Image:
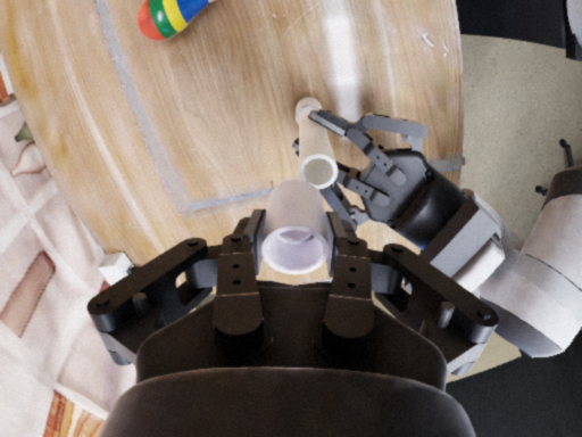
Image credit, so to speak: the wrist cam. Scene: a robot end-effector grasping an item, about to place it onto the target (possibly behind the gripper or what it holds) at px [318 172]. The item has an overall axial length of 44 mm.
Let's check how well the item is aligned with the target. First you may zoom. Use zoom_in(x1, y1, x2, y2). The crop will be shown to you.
zoom_in(180, 120, 360, 300)
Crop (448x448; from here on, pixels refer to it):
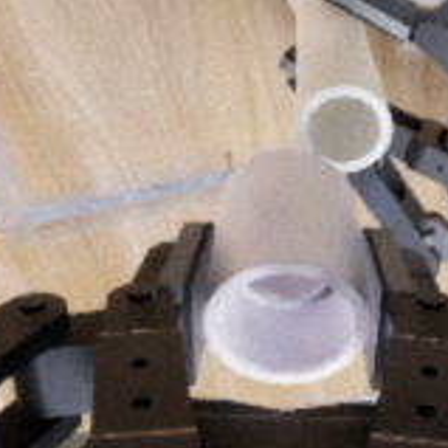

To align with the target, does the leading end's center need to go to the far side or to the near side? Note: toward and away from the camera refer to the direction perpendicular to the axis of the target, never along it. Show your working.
Leading end at x=287, y=207, target at x=344, y=130
Gap along the axis ≈ 25.3 mm
Pushed straight on, it lands at x=288, y=159
Its miss has a component of 25.4 px to the far side
Scale that way ≈ 3.16 px/mm
Offset = 25.4 / 3.16 = 8.0 mm
Final answer: Near side

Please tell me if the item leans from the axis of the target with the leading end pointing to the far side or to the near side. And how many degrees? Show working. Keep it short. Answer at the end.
If it were straight, the item would be seen about 33° from end-on
It's seen about 34° from end-on
Its back end leans 34 - 33 = 1° to the far side, so its leading end points to the near side
Final answer: Near side, 1°

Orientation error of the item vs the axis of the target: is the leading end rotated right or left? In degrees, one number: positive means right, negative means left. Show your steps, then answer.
Leading end at x=287, y=207
30 mm back along its center line: x=286, y=284
If it were straight, that would be at x=285, y=283
The difference has a component of 0.9 px right
At about 4.62 px/mm, that's 0.9 / 4.62 = 0.2 mm
Its back end leans asin(0.2 / 30) = 0° that way
Final answer: 0
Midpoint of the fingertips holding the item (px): x=286, y=273
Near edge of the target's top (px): x=342, y=86
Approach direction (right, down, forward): [0.03, -0.59, 0.81]
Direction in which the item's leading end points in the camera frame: [0.02, -0.60, 0.80]
